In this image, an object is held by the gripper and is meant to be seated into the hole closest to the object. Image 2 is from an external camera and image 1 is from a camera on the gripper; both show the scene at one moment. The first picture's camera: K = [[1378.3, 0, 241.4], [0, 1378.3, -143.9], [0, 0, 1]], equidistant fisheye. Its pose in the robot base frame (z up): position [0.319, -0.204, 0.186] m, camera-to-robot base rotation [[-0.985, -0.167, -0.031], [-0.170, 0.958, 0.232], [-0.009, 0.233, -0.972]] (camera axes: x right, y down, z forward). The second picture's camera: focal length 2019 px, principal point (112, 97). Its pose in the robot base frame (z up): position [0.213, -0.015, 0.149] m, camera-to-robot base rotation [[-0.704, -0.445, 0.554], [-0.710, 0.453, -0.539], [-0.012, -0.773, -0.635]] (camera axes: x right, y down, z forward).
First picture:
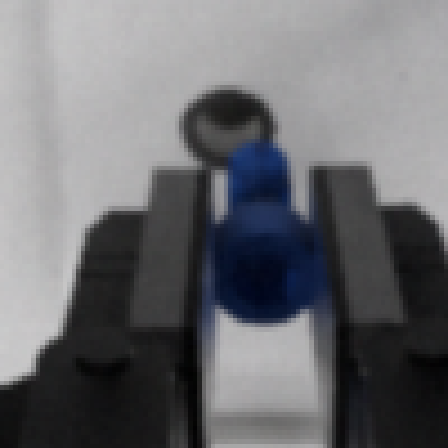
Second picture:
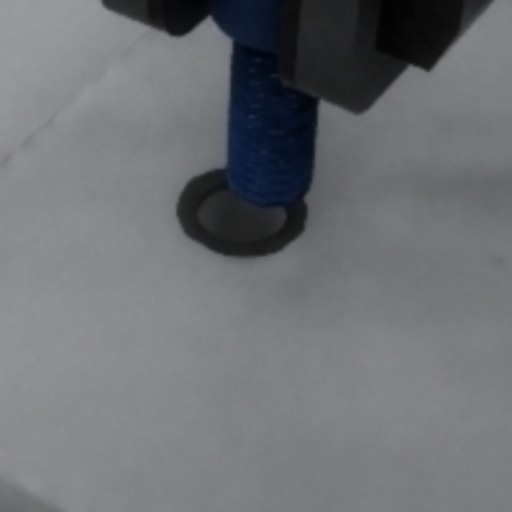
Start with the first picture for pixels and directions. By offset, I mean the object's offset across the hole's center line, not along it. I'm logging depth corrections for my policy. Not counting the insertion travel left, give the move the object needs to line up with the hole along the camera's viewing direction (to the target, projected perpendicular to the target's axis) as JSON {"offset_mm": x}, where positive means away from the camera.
{"offset_mm": -2}

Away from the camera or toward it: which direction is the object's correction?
Toward the camera.

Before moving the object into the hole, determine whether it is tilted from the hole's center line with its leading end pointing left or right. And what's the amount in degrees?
1 degree left

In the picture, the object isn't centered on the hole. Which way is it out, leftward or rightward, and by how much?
Rightward, 4 mm

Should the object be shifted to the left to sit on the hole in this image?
Yes

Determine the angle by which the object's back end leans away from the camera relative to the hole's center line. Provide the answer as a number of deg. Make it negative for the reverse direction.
1
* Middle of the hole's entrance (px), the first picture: (228, 130)
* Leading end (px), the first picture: (258, 168)
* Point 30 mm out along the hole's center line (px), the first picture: (223, 238)
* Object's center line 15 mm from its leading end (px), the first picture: (260, 223)
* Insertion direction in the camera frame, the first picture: [0.01, -0.23, 0.97]
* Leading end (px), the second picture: (269, 181)
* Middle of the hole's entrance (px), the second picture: (241, 210)
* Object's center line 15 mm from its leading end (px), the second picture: (276, 56)
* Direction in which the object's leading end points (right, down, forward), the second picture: [0.01, 0.76, 0.65]
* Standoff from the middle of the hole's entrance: 7 mm
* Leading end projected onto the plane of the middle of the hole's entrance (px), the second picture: (266, 238)
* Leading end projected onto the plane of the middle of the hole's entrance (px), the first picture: (258, 144)
